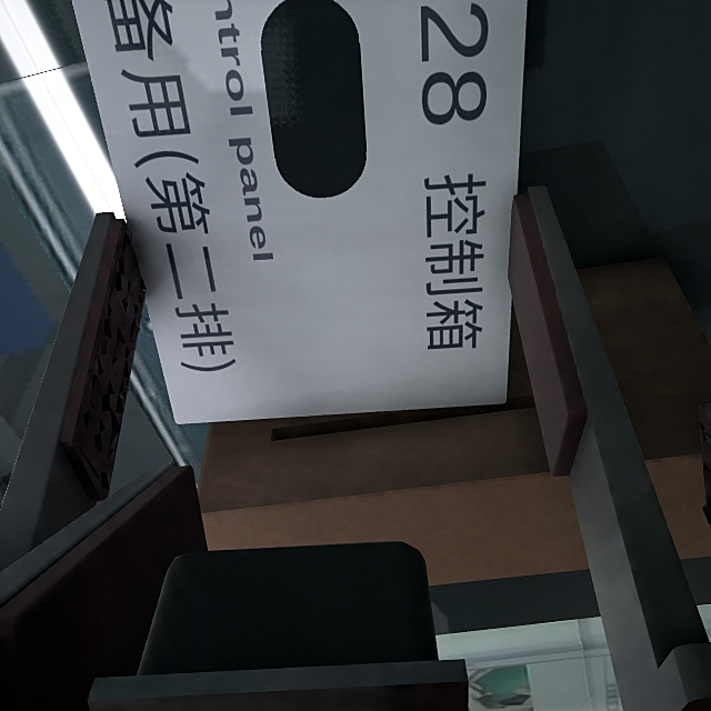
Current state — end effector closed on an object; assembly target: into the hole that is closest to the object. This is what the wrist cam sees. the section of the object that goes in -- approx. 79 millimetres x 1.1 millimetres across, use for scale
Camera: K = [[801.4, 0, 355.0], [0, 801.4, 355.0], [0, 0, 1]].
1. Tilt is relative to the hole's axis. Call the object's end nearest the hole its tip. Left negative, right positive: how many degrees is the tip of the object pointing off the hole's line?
-7°
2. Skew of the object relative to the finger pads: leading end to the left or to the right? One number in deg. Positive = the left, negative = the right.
0
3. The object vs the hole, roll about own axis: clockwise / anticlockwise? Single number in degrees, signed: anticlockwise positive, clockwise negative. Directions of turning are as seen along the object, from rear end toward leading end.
+2
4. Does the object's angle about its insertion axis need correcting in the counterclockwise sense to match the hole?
No.
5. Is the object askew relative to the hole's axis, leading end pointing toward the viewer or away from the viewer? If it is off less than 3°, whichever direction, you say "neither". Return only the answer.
toward
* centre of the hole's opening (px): (437, 413)
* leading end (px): (340, 413)
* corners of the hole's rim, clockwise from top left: (272, 428), (610, 384), (614, 396), (270, 441)
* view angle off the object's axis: 52°
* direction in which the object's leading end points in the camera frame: [0.06, 0.82, 0.56]
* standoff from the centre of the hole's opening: 4.9 mm
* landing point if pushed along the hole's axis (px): (344, 427)
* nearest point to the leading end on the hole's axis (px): (435, 398)
